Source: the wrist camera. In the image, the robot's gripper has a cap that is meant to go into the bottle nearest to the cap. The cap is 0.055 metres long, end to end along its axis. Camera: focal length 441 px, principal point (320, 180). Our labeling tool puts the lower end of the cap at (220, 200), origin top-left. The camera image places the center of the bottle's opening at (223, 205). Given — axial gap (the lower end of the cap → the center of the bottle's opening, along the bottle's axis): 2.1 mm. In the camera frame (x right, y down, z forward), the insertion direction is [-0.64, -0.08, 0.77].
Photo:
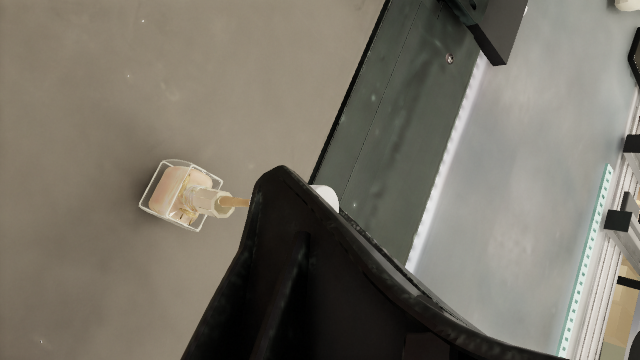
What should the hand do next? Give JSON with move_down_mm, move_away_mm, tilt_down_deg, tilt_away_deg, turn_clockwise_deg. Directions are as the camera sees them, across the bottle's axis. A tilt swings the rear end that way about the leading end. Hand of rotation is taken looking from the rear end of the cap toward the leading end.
{"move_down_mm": 1.3, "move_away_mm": 3.0, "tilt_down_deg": 5, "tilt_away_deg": -8, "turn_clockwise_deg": 0}
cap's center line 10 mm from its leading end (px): (235, 202)
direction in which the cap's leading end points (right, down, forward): [-0.75, -0.02, 0.66]
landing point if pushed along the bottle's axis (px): (217, 200)
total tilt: 9°
